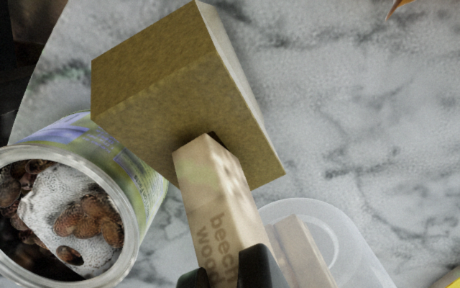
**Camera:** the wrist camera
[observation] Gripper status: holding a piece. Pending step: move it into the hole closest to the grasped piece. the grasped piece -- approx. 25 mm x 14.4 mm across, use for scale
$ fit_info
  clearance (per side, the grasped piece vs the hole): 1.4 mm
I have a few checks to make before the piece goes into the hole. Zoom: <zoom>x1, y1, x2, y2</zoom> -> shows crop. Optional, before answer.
<zoom>70, 48, 310, 288</zoom>
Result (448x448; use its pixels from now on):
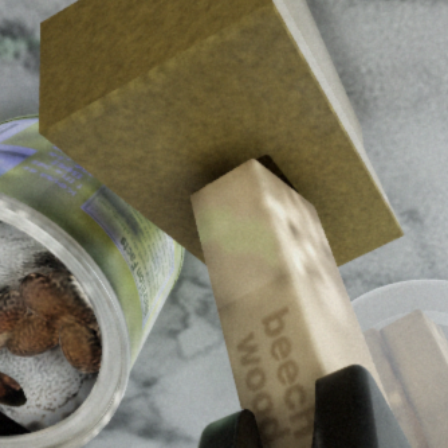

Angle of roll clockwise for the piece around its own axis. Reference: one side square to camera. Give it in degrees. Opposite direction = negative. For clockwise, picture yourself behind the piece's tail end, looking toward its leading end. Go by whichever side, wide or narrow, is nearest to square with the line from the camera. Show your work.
Across its leading end, its midline runs from (225, 217) to (286, 182)
Square to the camera, that would run from (220, 211) to (290, 189)
So it's rolled about 23° counterclockwise
Final answer: -23

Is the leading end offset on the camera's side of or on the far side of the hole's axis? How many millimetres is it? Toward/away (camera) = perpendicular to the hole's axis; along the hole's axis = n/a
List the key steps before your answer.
Leading end at (255, 200), hole at (260, 208)
Gap along the axis ≈ 3.0 mm
Pushed straight in, it lands at (252, 188)
Its miss has a component of 21.4 px towards the camera
Scale that way ≈ 3.06 px/mm
Offset = 21.4 / 3.06 = 7.0 mm
Final answer: 7.0 mm to the camera's side

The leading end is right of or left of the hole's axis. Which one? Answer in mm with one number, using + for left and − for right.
0.3

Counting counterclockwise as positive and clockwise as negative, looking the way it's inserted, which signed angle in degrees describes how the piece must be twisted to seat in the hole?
-7°

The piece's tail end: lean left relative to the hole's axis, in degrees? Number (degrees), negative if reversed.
-1

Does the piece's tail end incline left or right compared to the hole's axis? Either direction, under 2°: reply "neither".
neither

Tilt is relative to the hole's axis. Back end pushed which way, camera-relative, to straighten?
Toward the camera.
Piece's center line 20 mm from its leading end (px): (284, 291)
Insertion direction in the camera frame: [-0.27, -0.73, 0.63]
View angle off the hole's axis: 53°
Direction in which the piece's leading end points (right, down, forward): [-0.29, -0.79, 0.54]
